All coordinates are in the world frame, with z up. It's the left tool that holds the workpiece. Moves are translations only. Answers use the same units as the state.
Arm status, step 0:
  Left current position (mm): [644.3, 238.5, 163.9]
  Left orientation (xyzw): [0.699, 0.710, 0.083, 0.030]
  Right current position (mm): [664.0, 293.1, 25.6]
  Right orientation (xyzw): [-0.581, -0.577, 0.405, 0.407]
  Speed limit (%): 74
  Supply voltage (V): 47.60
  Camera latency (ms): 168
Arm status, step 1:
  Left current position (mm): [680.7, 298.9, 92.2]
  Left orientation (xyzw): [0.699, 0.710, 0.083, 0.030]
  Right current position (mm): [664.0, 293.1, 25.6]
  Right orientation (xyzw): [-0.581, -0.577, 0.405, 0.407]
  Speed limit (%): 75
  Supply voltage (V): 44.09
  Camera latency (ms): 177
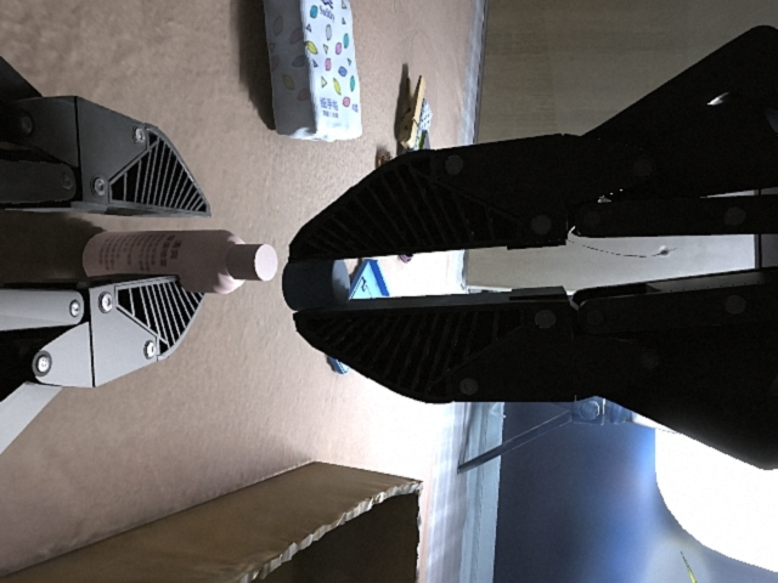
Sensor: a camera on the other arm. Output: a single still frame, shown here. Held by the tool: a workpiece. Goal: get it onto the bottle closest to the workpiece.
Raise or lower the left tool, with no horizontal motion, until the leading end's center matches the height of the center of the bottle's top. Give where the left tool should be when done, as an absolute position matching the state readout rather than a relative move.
[680.7, 298.9, 77.8]

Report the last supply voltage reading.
44.09 V
